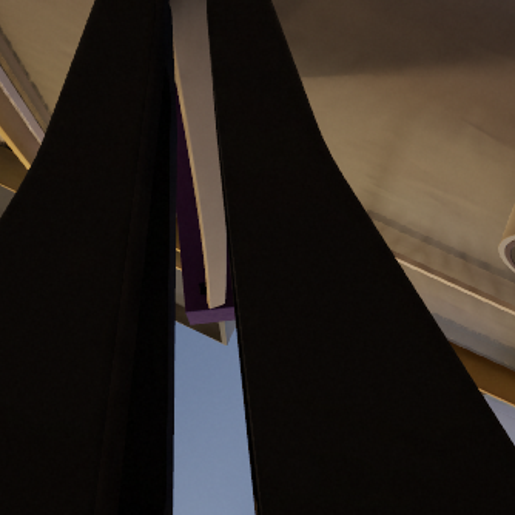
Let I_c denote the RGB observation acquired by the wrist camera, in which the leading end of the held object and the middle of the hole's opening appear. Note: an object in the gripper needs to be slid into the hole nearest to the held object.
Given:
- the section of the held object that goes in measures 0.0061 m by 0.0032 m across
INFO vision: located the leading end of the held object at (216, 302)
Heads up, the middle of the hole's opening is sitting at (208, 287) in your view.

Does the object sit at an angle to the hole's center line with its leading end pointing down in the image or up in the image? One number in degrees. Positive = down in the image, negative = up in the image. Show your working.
Leading end at (216, 302)
50 mm back along its center line: (213, 274)
If it were straight, that would be at (212, 276)
The difference has a component of 2.1 px up in the image
At about 3.33 px/mm, that's 2.1 / 3.33 = 0.6 mm
Its rear end leans asin(0.6 / 50) = 1° that way, so its leading end points down in the image
So: 1

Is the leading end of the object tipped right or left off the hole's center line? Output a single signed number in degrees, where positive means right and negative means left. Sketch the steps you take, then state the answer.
Leading end at (216, 302)
50 mm back along its center line: (213, 274)
If it were straight, that would be at (212, 276)
The difference has a component of 0.9 px right
At about 3.34 px/mm, that's 0.9 / 3.34 = 0.3 mm
Its rear end leans asin(0.3 / 50) = 0° that way
So: 0

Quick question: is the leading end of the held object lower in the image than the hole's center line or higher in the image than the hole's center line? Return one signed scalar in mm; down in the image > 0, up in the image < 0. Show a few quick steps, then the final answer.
Leading end at (216, 302), hole at (208, 287)
Gap along the axis ≈ 2.8 mm
Pushed straight in, it lands at (216, 303)
Its miss has a component of 15.3 px down in the image
Scale that way ≈ 2.79 px/mm
Offset = 15.3 / 2.79 = 5.5 mm
So: 5.5

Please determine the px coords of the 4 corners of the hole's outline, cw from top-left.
(198, 283), (218, 280), (219, 292), (199, 295)
